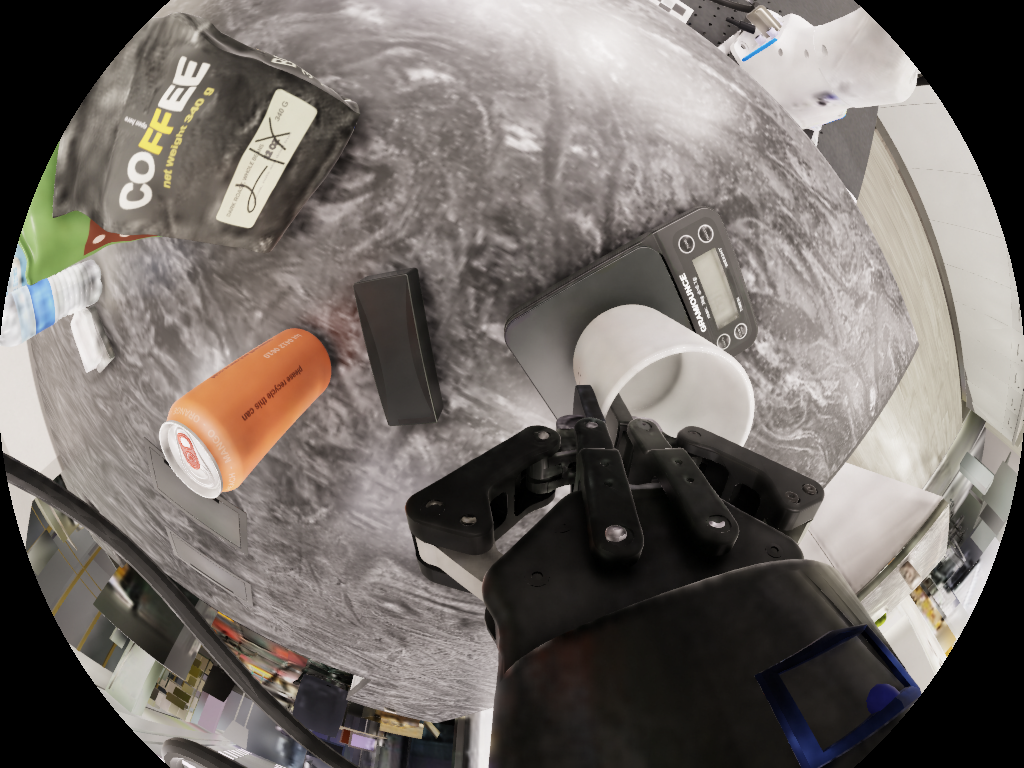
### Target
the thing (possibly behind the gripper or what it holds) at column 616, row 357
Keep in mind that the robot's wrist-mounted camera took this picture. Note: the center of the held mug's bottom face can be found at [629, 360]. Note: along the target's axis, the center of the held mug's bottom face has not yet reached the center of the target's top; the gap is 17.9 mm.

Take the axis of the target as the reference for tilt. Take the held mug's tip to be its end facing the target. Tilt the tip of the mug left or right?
Left

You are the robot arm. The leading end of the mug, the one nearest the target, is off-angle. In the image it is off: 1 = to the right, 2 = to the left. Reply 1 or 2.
1

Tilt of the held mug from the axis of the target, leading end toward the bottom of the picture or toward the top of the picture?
down

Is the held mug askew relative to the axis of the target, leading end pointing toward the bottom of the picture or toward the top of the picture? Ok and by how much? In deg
2° down

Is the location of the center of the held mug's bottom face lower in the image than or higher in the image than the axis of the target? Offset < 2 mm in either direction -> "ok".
higher

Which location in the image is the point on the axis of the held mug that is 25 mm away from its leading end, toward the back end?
[639, 374]

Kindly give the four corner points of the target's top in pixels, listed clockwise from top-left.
[495, 330], [653, 238], [711, 382], [580, 456]

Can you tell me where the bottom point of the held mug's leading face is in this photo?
[622, 412]

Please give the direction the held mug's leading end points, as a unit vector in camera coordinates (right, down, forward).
[0.05, -0.39, 0.92]

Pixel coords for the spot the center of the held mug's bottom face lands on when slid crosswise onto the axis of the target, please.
[623, 366]

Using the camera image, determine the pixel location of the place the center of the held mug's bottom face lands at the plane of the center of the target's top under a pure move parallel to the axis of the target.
[622, 351]
